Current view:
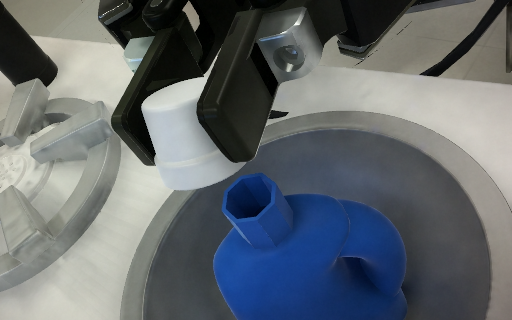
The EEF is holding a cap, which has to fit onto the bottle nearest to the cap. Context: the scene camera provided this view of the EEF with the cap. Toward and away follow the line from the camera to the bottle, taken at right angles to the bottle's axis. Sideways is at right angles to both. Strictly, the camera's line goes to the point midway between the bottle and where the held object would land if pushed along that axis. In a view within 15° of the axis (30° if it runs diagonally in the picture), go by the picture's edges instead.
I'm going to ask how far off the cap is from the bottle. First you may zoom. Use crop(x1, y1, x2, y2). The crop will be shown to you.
crop(80, 40, 360, 320)
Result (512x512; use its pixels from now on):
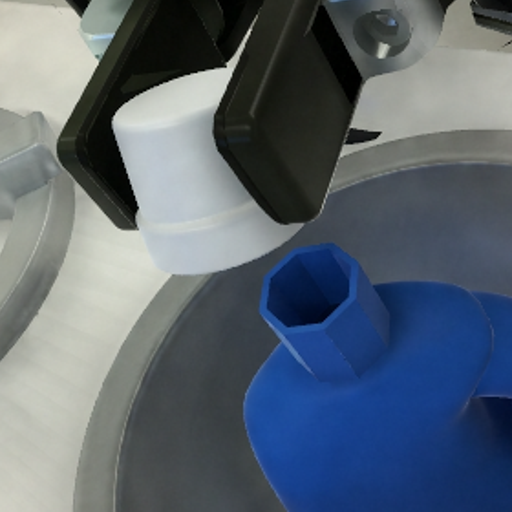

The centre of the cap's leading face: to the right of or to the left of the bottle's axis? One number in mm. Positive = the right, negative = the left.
-5.4

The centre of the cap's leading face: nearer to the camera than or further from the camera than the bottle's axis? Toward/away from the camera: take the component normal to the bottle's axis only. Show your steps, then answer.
Bottom at (231, 232), bottle at (308, 287)
Gap along the axis ≈ 29.8 mm
Pushed straight on, it lands at (302, 331)
Its miss has a component of 32.8 px nearer to the camera
Scale that way ≈ 4.31 px/mm
Offset = 32.8 / 4.31 = 7.6 mm
Final answer: Nearer

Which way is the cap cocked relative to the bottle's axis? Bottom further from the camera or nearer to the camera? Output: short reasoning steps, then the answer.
If it were straight, the cap would be seen about 46° from end-on
It's seen about 67° from end-on
Its top leans 67 - 46 = 21° further from the camera, so its bottom points nearer to the camera
Final answer: Nearer

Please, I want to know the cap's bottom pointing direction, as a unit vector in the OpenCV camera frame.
[0.28, 0.87, 0.41]

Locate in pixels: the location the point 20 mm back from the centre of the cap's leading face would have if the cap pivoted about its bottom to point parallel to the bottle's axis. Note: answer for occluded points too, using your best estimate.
(169, 147)
